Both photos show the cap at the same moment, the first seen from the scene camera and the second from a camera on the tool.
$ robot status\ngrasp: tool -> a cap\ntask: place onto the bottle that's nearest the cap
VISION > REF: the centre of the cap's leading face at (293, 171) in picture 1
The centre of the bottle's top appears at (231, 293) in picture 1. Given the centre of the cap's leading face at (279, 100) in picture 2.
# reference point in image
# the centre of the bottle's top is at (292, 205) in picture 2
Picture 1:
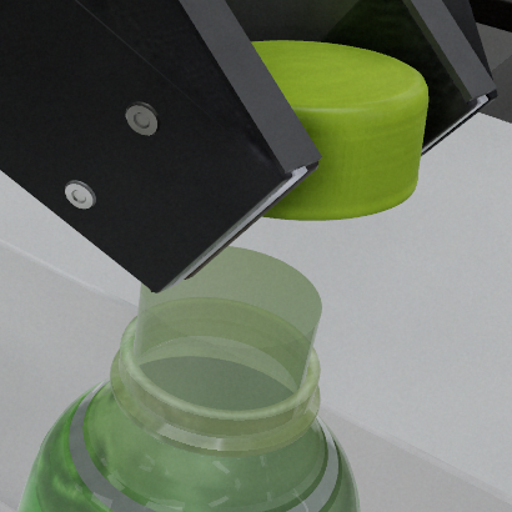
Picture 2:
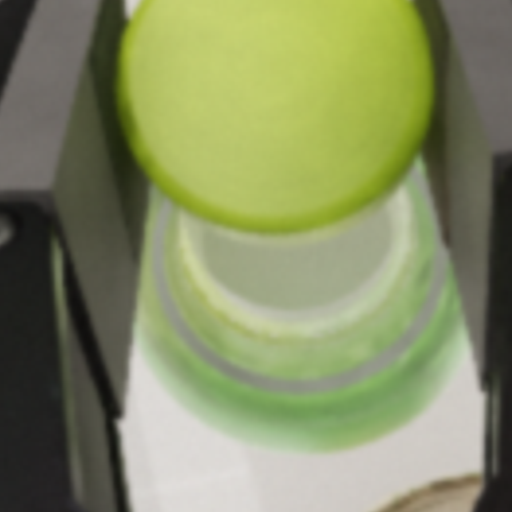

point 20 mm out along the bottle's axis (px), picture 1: (255, 161)
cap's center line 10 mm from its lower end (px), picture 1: (301, 89)
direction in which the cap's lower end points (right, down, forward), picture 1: [-0.02, 0.82, 0.57]
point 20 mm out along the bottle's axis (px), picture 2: (284, 159)
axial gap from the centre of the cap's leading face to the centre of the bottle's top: 21 mm
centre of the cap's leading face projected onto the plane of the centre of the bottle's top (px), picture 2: (288, 158)
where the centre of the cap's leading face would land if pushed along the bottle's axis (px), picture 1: (263, 313)

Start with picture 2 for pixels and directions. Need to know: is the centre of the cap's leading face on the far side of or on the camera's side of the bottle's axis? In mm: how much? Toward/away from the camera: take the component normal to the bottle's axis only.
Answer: far side, 6 mm

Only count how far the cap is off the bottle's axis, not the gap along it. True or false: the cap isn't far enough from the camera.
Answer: False

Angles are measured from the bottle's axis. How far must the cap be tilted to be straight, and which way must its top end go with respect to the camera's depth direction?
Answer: 8 degrees, top end away from the camera

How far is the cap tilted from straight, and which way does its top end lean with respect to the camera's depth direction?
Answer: 8 degrees, top end toward the camera

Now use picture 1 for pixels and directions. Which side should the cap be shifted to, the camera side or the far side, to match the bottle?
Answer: The far side, 3 mm.
